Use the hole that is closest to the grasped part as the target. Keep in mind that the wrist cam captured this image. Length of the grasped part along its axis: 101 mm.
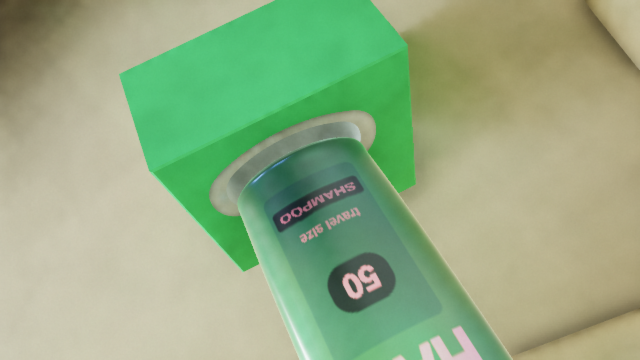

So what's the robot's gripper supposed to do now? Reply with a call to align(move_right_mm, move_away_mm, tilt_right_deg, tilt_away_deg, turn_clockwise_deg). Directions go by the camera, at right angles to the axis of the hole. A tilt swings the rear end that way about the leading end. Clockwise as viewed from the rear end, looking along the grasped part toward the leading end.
align(0.3, 5.0, -1, 1, 0)
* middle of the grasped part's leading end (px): [298, 173]
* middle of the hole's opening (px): [295, 165]
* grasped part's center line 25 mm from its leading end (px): [335, 241]
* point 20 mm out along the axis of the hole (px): [322, 216]
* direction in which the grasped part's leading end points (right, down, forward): [-0.42, -0.72, 0.55]
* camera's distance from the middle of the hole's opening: 15.4 cm
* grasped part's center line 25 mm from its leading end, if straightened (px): [334, 242]
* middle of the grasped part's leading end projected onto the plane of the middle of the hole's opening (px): [290, 157]
